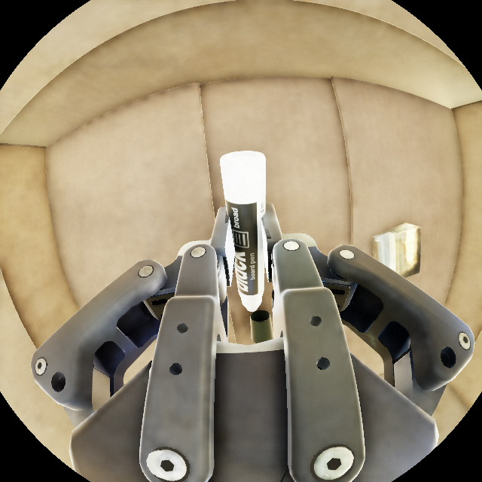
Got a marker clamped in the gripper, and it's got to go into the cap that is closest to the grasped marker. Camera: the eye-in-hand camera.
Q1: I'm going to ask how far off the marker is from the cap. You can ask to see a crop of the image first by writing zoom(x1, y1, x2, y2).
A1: zoom(200, 240, 300, 340)
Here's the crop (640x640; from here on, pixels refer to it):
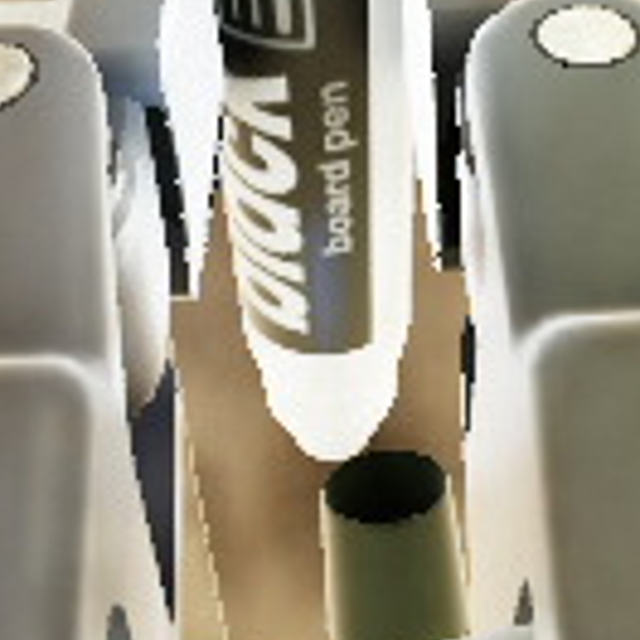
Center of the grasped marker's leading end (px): [332, 431]
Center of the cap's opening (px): [385, 487]
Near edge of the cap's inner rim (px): [390, 524]
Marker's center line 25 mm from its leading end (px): [325, 307]
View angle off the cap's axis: 53 deg
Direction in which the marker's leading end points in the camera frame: [0.07, 0.77, 0.63]
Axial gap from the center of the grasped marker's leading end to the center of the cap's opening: 6.7 mm
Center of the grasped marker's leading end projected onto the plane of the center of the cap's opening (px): [339, 476]
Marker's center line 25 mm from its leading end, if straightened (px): [307, 245]

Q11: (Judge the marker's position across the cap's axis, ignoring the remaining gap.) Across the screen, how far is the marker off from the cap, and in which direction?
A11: 5.3 mm to the left

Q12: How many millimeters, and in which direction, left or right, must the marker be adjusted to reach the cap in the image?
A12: 5.3 mm, right

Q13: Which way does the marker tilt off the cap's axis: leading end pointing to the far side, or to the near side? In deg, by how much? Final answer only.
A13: Far side, 25 deg

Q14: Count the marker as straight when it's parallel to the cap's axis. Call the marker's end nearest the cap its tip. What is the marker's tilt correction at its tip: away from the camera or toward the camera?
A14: The tip needs 25° toward the camera.

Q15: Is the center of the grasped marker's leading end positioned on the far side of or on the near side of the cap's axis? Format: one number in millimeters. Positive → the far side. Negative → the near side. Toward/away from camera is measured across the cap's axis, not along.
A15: 3.4

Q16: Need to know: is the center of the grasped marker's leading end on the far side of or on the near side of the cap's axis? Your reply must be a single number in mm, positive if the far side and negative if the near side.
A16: 3.4
